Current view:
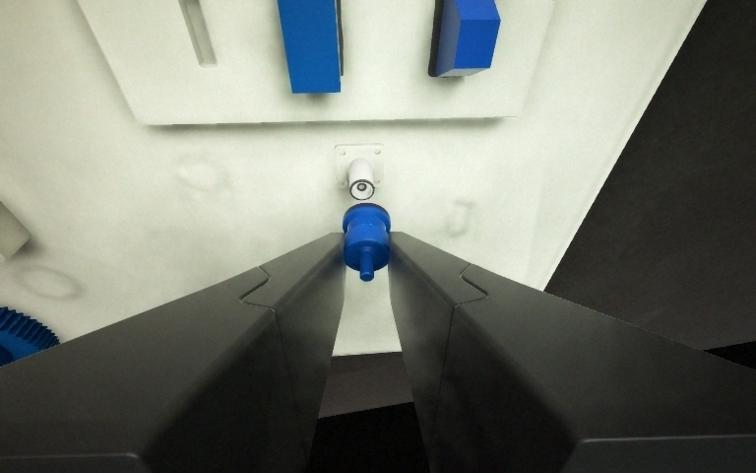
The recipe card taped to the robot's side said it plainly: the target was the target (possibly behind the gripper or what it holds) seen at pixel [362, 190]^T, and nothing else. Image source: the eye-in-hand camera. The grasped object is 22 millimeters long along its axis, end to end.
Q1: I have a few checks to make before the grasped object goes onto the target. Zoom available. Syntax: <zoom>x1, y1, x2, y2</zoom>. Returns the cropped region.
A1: <zoom>290, 170, 450, 330</zoom>
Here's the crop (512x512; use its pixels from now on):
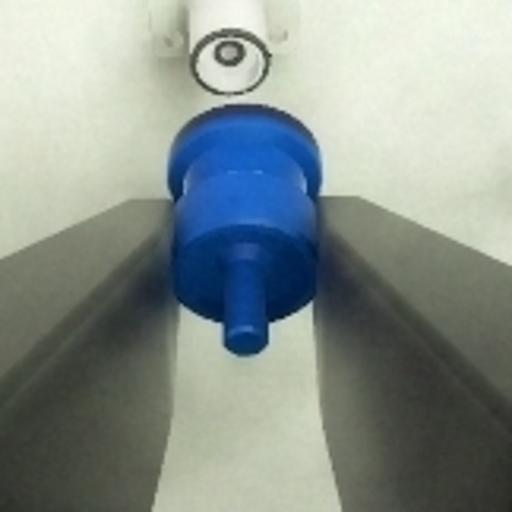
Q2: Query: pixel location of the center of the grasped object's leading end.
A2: (244, 160)
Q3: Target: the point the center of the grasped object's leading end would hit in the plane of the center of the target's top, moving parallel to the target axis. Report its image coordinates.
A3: (236, 69)
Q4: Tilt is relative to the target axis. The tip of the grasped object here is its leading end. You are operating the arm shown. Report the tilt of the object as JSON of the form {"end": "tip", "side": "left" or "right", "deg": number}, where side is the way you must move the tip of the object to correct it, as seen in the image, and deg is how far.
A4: {"end": "tip", "side": "left", "deg": 3}
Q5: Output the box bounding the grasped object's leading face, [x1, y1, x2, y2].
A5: [168, 99, 321, 216]
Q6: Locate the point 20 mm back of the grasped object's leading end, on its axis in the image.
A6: (245, 323)
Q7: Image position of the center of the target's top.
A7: (230, 65)
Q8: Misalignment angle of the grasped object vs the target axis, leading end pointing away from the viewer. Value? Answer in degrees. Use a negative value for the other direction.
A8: -1
